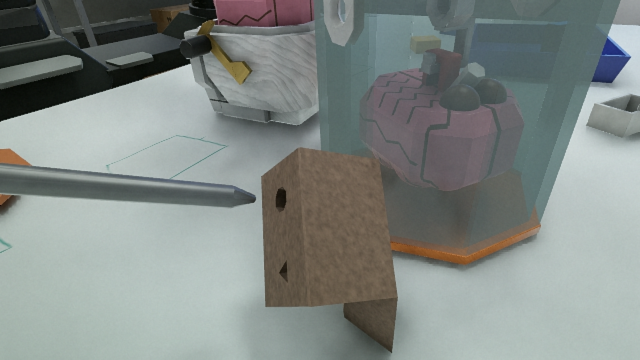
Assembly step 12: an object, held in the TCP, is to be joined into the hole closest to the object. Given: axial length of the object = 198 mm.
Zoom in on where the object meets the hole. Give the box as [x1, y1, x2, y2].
[100, 100, 310, 310]
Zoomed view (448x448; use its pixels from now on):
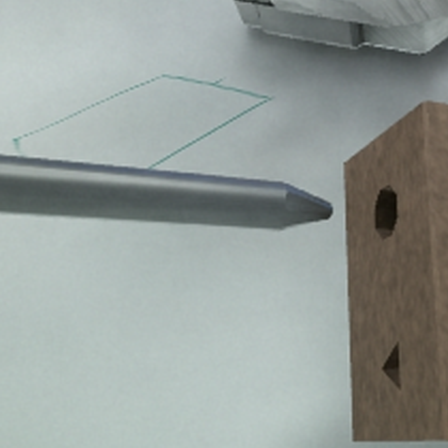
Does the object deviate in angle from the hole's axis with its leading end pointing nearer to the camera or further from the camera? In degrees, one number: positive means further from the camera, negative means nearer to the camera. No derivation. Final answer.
-0.8
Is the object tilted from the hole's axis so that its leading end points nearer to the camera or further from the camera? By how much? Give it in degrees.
0.8° nearer
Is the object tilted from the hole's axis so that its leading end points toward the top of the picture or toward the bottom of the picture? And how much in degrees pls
0.8° down
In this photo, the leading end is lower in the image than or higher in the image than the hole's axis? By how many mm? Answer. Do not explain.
0 mm
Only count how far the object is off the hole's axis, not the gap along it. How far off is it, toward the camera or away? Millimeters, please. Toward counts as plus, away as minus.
-3 mm
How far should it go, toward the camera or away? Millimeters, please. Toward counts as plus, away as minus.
+3 mm
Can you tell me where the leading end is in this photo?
[331, 210]
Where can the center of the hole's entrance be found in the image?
[385, 212]
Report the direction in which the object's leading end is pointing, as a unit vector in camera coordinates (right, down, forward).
[0.86, 0.10, 0.50]
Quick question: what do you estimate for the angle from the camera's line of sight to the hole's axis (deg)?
64.9
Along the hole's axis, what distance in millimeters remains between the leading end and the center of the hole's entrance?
6 mm
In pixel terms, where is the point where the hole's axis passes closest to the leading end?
[340, 209]
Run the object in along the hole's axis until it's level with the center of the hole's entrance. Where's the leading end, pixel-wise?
[375, 213]
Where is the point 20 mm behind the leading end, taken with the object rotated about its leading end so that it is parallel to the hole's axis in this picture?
[172, 200]
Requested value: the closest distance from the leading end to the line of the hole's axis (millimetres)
3
